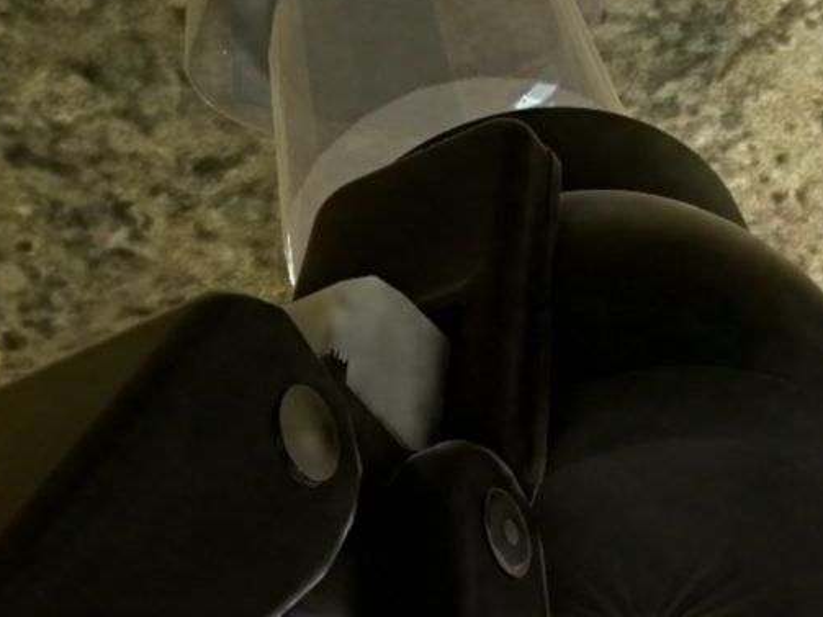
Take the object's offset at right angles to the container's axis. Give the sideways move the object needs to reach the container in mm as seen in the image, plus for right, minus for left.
-4 mm
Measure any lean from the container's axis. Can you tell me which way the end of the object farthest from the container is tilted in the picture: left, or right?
Right
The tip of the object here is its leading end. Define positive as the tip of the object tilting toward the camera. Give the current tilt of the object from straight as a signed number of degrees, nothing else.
-6
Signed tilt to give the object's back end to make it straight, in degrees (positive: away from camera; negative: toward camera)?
+6°
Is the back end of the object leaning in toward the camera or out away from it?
toward
